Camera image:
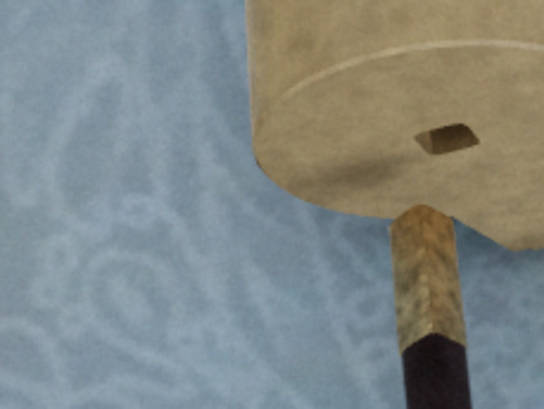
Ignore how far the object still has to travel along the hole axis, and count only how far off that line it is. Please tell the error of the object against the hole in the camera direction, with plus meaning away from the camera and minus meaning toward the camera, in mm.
+3.1 mm

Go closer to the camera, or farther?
Closer.

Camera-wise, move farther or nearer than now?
Nearer

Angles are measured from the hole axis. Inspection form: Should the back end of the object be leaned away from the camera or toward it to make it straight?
The back end should be leaned 15° away from the camera.

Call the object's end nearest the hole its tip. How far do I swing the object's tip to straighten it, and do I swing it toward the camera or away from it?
15°, toward the camera

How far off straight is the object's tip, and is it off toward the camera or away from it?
15°, away from the camera

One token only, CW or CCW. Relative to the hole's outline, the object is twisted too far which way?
CCW

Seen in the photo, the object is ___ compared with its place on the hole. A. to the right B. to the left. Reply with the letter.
B
